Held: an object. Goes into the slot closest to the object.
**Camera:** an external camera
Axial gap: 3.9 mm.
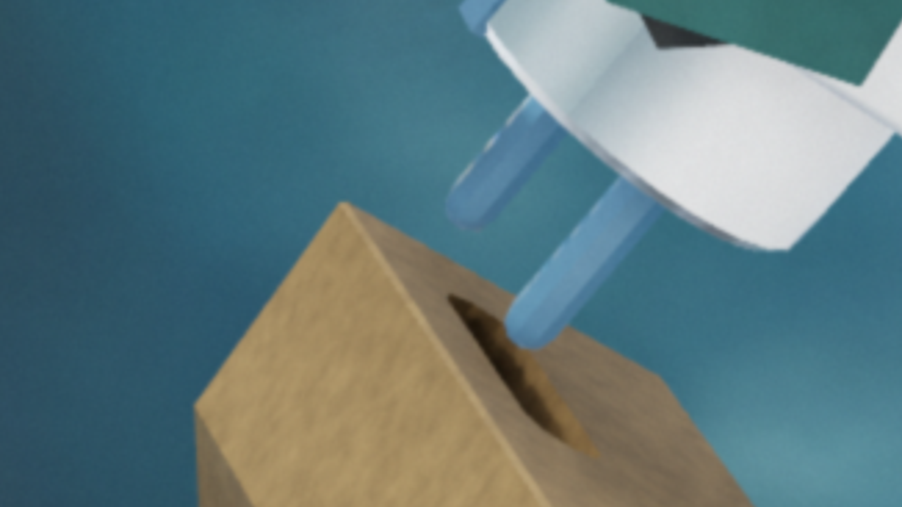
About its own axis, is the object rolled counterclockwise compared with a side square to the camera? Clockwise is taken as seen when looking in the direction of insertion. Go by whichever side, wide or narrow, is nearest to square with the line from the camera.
Yes

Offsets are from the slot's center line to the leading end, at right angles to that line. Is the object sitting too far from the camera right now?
Yes

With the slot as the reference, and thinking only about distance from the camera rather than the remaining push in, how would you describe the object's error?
Further from the camera than the target

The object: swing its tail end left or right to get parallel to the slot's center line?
Left

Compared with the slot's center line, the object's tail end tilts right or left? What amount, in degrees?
4° right

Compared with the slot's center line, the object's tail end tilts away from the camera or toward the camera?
Toward

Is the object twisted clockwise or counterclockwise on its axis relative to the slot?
Counterclockwise

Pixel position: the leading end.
x=486, y=280

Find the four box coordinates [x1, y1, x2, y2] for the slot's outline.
[446, 294, 600, 457]

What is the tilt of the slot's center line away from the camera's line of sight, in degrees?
78

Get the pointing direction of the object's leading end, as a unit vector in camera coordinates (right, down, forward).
[-0.63, 0.74, 0.22]

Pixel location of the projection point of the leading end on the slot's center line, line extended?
x=548, y=338

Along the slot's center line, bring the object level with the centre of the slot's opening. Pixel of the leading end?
x=459, y=317
